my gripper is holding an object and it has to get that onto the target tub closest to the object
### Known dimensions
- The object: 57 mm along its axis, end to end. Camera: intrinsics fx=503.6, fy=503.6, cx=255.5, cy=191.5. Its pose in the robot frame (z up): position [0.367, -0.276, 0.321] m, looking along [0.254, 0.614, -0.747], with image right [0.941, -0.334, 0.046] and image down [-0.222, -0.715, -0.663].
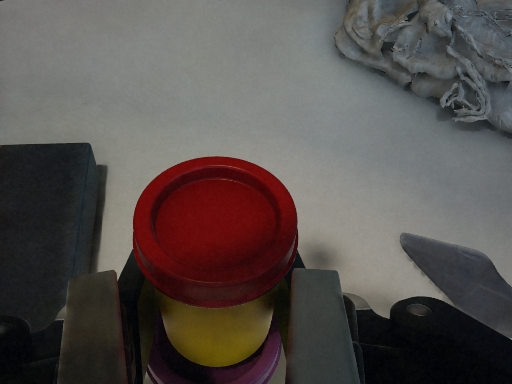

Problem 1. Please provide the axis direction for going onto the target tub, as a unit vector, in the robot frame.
[0.00, 0.00, -1.00]
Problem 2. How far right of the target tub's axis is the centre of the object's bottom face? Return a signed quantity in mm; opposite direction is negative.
2.2
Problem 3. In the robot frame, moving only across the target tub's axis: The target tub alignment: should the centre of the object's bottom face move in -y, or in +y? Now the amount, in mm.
-y, 2.5 mm
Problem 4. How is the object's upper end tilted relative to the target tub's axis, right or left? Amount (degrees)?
right, 0.1°
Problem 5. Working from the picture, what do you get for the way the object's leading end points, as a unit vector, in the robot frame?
[0.00, 0.02, -1.00]
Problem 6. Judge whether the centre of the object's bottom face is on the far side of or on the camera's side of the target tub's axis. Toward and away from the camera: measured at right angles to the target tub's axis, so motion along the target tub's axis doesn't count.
far side
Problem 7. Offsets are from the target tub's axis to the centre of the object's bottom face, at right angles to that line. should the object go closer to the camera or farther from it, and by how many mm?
closer to the camera, 3.2 mm
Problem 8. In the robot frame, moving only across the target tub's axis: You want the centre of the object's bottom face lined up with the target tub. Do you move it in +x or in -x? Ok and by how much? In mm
-x, 2.9 mm
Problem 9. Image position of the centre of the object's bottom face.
(217, 316)
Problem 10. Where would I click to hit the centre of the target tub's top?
(211, 327)
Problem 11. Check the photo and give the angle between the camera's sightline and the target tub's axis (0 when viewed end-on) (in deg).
26.6°
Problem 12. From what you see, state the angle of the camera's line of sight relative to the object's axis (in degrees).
26.7°
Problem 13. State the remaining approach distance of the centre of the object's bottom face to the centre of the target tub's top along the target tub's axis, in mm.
1.5 mm
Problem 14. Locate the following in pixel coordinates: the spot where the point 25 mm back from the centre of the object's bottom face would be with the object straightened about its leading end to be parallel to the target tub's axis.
(217, 276)
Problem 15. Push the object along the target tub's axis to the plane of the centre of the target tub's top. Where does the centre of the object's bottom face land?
(218, 318)
